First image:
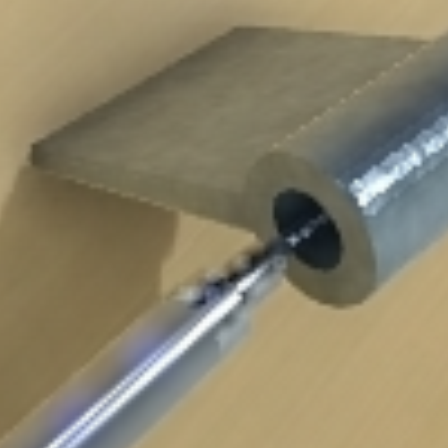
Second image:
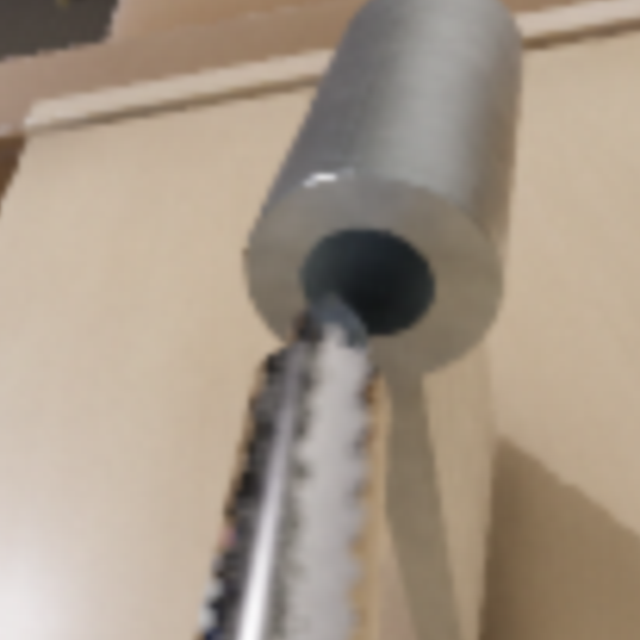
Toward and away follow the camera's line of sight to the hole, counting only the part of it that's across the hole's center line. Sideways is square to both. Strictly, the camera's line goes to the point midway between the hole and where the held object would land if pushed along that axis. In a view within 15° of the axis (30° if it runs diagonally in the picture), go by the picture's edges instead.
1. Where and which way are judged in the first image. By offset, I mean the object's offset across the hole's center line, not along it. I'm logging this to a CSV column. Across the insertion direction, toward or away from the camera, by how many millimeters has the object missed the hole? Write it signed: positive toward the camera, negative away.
2
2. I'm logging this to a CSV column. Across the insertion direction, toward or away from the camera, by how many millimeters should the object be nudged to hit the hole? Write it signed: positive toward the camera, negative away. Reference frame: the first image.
-2
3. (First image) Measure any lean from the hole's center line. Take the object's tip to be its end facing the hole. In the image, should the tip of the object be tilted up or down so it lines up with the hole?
down
